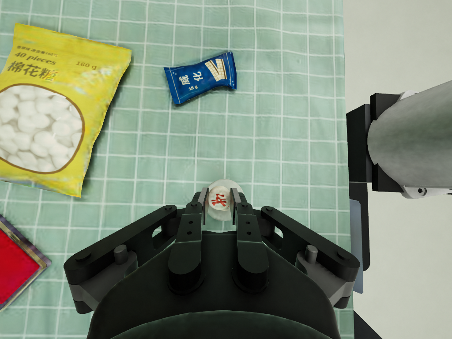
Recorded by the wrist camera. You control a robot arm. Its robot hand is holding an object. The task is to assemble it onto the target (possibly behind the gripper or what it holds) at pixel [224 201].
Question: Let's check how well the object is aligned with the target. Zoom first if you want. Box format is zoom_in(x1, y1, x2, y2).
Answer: zoom_in(170, 150, 270, 250)
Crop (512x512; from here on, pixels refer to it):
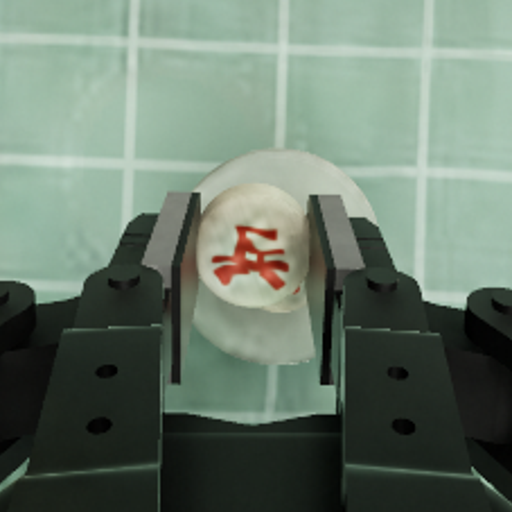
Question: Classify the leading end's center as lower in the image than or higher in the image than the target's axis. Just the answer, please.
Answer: Higher
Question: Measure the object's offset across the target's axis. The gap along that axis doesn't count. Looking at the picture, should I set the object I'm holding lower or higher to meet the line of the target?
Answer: lower
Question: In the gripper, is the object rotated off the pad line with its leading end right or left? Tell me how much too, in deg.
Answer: 0°
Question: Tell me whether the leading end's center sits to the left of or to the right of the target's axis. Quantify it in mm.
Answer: Left, 7 mm
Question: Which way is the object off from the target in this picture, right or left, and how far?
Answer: Left, 7 mm
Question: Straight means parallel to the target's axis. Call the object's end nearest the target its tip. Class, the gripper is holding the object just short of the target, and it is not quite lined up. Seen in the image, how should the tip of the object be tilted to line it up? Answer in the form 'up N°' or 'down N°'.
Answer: down 15°
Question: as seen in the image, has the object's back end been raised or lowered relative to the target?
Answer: it's been lowered.
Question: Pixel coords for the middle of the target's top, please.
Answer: [280, 261]
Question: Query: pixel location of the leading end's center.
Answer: [253, 235]
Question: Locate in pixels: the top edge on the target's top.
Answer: [280, 209]
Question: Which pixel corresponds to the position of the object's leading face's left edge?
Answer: [196, 235]
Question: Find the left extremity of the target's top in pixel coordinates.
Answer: [229, 261]
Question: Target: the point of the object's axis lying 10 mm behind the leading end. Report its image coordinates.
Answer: [253, 254]
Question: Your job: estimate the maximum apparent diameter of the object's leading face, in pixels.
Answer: 114 px
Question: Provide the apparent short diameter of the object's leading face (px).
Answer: 106 px
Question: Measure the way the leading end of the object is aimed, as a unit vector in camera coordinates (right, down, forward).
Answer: [-0.04, -0.20, 0.98]
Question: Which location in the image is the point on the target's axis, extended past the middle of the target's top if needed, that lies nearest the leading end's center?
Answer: [283, 274]
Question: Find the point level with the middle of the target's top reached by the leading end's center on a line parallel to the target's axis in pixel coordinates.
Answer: [254, 226]
